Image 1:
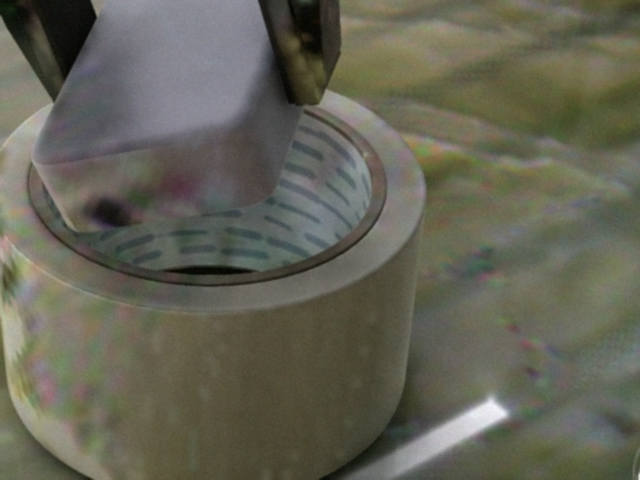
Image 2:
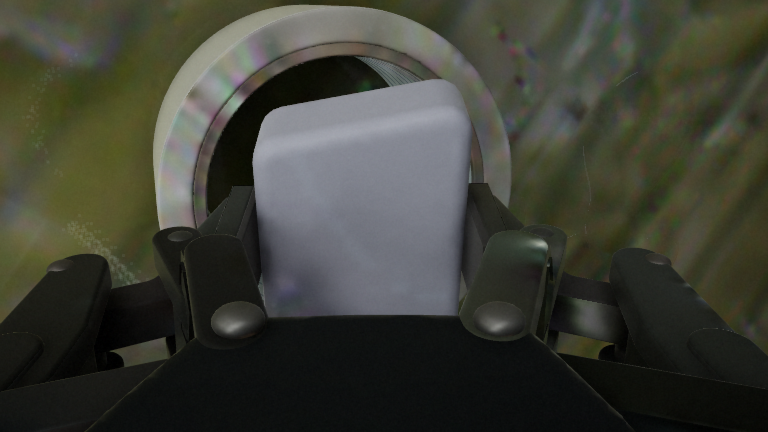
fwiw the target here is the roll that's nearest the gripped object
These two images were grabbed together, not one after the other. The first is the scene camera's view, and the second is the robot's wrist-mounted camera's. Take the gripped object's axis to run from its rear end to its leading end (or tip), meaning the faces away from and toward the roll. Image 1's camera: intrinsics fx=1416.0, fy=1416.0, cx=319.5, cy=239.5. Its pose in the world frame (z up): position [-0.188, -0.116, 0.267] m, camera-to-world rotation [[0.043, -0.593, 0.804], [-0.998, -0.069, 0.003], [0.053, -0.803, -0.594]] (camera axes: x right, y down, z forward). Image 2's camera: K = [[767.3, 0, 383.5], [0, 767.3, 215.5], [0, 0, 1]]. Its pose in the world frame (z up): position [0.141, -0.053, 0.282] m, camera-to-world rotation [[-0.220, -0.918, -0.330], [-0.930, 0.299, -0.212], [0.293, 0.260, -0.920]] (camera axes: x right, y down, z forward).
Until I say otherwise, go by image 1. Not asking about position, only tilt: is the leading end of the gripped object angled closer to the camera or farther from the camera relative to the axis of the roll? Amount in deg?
Farther, 8°

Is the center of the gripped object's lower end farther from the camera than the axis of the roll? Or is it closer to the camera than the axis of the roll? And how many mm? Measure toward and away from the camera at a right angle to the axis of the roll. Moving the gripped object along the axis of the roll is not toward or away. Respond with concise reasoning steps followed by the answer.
Image 1: leading end at (209, 118), roll at (209, 174)
Image 2: leading end at (362, 211), roll at (347, 194)
Let g be the gap along the axis, d the offset away from image 1's camera, and s the offset to the right in image 1
s ≈ -0.2 mm
In image 1 it looks 12.4 mm out along the axis: 0.83 g + 0.56 d = 12.4
In image 2 it looks 5.6 mm out along the axis: 0.34 g - 0.85 d + 0.4 s = 5.6
Solving: g = 15.3 mm, d = -0.6 mm
So: Closer, 0.6 mm

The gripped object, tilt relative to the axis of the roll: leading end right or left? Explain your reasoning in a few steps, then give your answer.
Leading end at (209, 118)
20 mm back along its center line: (179, 49)
If it were straight, that would be at (209, 38)
The difference has a component of 29.8 px left
At about 4.72 px/mm, that's 29.8 / 4.72 = 6.3 mm
Its rear end leans asin(6.3 / 20) = 18° that way, so its leading end points right
So: Right
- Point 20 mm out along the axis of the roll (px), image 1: (210, 98)
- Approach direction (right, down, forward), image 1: [-0.05, 0.80, 0.59]
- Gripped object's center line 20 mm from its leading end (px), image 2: (362, 253)
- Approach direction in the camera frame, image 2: [-0.29, -0.26, 0.92]
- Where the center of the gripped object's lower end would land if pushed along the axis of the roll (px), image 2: (347, 197)
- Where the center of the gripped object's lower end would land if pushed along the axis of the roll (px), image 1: (208, 175)
